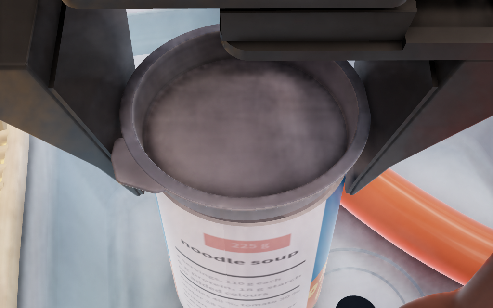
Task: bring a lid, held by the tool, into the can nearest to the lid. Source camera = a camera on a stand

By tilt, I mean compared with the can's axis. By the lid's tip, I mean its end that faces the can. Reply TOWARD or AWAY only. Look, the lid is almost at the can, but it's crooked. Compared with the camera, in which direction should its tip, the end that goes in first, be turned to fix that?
TOWARD

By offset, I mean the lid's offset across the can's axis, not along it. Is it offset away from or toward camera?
Toward

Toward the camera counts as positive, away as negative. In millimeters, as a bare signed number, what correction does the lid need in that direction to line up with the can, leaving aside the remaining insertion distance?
-5.1

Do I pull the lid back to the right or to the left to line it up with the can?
right

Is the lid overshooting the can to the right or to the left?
left

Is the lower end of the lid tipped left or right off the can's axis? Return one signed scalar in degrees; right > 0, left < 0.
0

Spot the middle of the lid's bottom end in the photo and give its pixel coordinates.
(245, 129)

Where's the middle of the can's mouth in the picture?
(248, 141)

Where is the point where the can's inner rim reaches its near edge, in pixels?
(248, 223)

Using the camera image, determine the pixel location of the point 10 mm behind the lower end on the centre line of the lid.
(245, 105)

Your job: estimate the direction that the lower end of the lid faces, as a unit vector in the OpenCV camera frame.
[0.00, 0.60, 0.80]

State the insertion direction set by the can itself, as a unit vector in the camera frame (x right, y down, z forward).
[0.00, 0.67, 0.75]

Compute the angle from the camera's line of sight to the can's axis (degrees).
43 degrees

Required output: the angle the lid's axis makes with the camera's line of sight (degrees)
39 degrees

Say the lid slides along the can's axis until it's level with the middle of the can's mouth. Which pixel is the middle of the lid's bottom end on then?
(245, 153)

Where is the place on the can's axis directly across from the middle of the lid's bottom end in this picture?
(248, 117)
